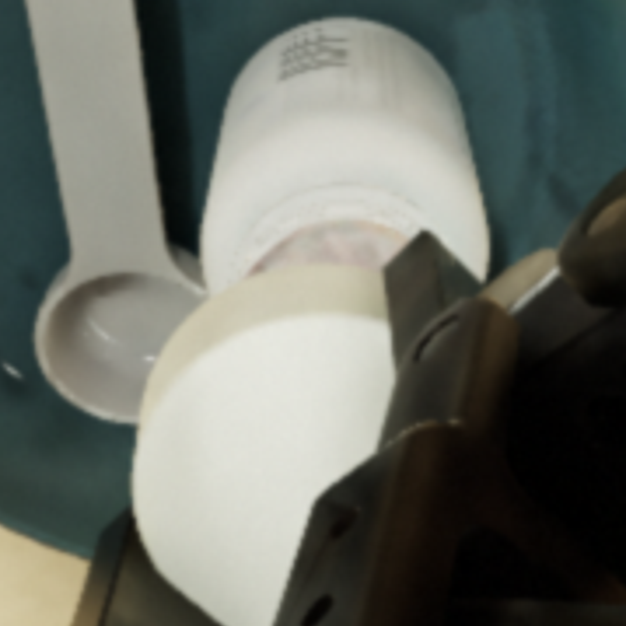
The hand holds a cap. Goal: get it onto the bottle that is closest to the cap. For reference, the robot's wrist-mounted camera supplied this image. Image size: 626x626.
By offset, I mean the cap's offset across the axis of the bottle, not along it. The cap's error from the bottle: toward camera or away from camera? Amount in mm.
Toward camera, 12 mm.
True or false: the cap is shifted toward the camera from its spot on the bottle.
True
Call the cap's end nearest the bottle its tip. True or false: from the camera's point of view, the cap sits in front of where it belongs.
True
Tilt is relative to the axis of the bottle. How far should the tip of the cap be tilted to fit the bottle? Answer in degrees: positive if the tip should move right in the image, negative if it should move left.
+3°
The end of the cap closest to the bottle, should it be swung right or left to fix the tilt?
It should be swung right.
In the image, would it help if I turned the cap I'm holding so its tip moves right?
Yes
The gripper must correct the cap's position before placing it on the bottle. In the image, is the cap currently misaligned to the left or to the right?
To the left
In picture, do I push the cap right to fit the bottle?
Yes
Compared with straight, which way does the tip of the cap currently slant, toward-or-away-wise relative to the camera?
Away from the camera
